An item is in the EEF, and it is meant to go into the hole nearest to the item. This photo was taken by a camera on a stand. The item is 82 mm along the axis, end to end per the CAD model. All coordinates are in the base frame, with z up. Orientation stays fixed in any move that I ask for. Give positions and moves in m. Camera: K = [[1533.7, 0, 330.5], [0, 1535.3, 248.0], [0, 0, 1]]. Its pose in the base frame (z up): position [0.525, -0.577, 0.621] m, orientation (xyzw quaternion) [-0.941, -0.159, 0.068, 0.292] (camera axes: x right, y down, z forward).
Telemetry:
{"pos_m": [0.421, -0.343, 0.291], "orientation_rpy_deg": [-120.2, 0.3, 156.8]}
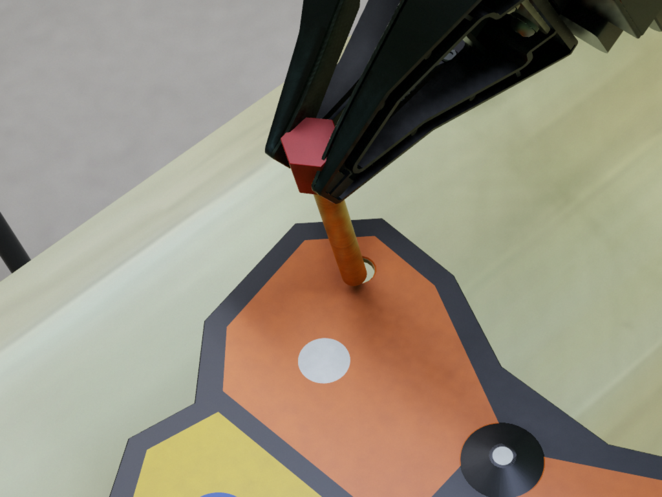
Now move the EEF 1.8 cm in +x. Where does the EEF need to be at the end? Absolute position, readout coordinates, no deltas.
[0.439, -0.343, 0.291]
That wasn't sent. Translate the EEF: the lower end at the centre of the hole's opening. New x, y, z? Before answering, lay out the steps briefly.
Now at [0.421, -0.343, 0.291]
Move by [0.000, 0.005, -0.004]
x: 0.421 + 0.000 = 0.421
y: -0.343 + 0.005 = -0.338
z: 0.291 - 0.004 = 0.287
So: [0.421, -0.338, 0.287]
